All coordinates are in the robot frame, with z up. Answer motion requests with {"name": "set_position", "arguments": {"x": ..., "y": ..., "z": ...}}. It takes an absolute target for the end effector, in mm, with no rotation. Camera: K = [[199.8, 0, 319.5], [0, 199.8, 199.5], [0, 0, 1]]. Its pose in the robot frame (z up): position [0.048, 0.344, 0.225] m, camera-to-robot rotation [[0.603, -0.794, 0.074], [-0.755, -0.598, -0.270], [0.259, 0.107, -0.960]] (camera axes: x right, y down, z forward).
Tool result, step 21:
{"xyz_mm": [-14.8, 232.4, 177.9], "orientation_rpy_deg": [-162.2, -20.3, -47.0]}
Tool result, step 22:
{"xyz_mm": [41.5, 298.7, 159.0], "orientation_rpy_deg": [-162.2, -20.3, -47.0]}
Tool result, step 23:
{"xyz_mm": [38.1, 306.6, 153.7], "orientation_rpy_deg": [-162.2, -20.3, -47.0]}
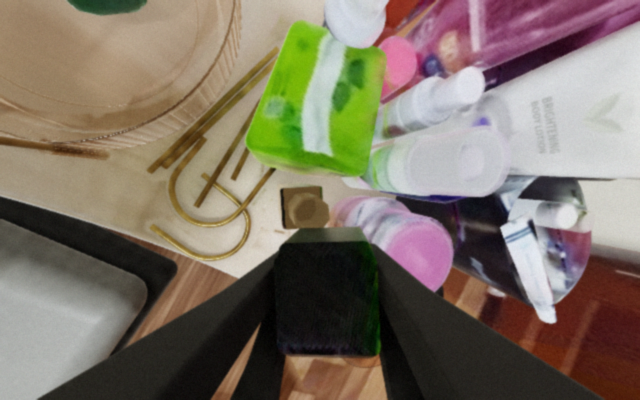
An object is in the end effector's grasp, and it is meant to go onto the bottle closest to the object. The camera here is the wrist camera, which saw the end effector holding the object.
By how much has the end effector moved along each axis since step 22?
[-3.4, 7.9, -5.3]

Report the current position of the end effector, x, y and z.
[38.1, 306.6, 153.7]

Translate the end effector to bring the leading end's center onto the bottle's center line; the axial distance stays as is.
{"name": "set_position", "arguments": {"x": 49.5, "y": 314.9, "z": 153.7}}
